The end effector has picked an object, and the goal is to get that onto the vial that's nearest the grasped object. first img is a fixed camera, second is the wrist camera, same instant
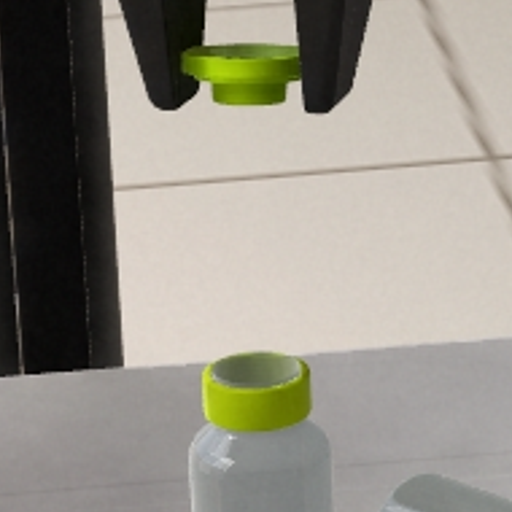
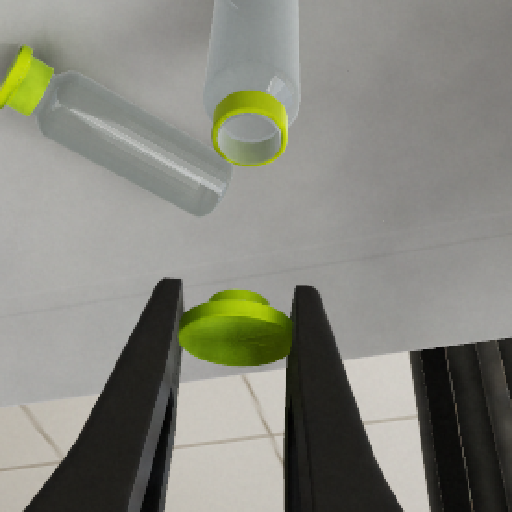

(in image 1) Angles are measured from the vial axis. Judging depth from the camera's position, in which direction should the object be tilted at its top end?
Toward the camera's position

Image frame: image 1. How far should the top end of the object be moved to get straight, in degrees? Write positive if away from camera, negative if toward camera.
-11°

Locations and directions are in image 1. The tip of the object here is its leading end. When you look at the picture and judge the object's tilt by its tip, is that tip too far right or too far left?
The tip is too far left.

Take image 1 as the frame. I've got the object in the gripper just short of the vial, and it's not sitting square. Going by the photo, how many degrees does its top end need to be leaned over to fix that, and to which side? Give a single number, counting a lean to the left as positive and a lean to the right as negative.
2°

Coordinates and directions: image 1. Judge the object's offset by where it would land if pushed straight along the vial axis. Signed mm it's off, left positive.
-1 mm

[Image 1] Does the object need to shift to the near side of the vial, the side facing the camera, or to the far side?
near

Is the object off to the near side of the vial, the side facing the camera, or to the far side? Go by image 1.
far

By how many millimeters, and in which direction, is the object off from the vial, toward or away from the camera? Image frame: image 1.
3 mm away from the camera
